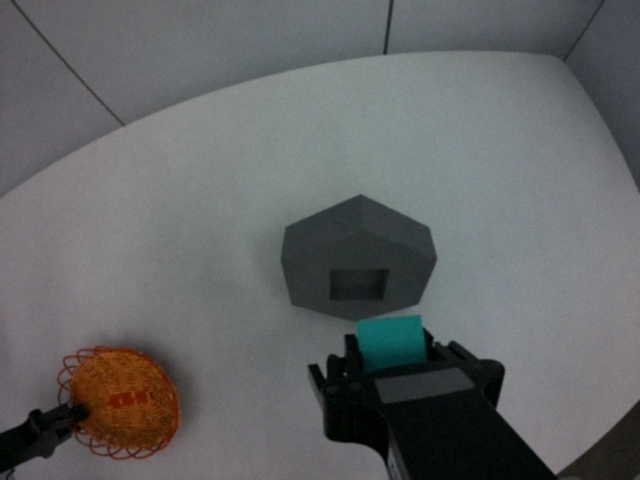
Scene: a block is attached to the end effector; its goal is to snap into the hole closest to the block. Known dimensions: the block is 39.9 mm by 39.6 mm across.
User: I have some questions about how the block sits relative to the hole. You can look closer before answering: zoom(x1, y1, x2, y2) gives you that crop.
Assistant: zoom(290, 250, 510, 470)
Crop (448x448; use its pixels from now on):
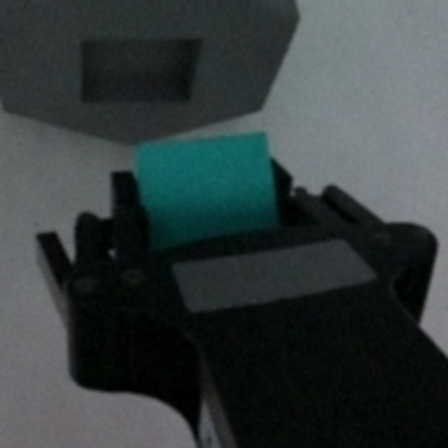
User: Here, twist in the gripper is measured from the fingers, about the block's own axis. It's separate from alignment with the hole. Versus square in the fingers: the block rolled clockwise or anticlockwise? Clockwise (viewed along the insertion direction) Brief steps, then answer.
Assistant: Across its leading end, its midline runs from [134, 157] to [253, 145]
Square in the fingers, that would run from [134, 156] to [252, 147]
So it's rolled about 5° anticlockwise
Answer: anticlockwise
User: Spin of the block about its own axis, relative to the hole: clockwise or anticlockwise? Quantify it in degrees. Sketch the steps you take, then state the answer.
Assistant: Across its leading end, its midline runs from [134, 157] to [253, 145]
Matched to the hole, that would run from [134, 157] to [252, 146]
So it's rolled about 2° anticlockwise
Answer: 2° anticlockwise
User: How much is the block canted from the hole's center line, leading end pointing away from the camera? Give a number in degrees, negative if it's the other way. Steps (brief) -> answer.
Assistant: Leading end at [194, 152]
20 mm back along its center line: [200, 212]
If it were straight, that would be at [198, 209]
The difference has a component of 4.9 px further from the camera
At about 1.06 px/mm, that's 4.9 / 1.06 = 4.6 mm
Its back end leans asin(4.6 / 20) = 13° that way, so its leading end points nearer to the camera
Answer: -13
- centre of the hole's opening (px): [138, 73]
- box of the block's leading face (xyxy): [132, 131, 267, 168]
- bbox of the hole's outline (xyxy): [78, 38, 204, 102]
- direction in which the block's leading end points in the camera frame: [-0.04, -0.88, 0.48]
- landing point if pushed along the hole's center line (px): [188, 73]
